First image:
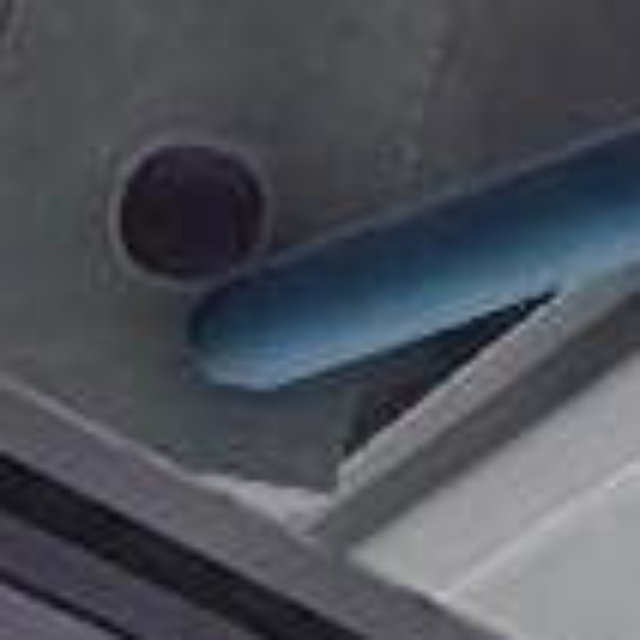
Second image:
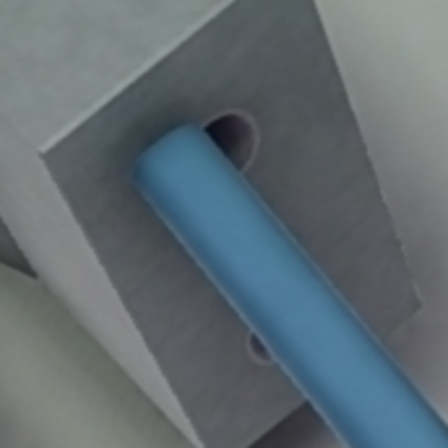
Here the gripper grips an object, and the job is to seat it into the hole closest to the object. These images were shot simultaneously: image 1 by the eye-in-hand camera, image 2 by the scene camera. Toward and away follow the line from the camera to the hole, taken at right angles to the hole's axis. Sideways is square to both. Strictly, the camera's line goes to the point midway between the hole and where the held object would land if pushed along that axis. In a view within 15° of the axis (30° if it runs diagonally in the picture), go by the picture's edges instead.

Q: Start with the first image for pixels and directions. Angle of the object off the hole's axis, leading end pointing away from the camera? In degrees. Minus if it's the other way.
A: -6
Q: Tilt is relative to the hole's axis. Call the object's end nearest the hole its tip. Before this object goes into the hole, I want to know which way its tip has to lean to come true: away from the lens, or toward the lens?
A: Away from the lens
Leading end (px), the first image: (242, 334)
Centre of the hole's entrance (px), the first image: (192, 213)
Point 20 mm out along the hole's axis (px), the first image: (336, 155)
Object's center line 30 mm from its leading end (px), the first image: (515, 235)
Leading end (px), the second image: (167, 154)
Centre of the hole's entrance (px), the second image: (212, 158)
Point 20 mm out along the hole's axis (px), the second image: (352, 291)
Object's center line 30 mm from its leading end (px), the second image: (364, 396)
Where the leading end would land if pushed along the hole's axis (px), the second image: (154, 142)
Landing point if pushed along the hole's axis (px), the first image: (228, 338)
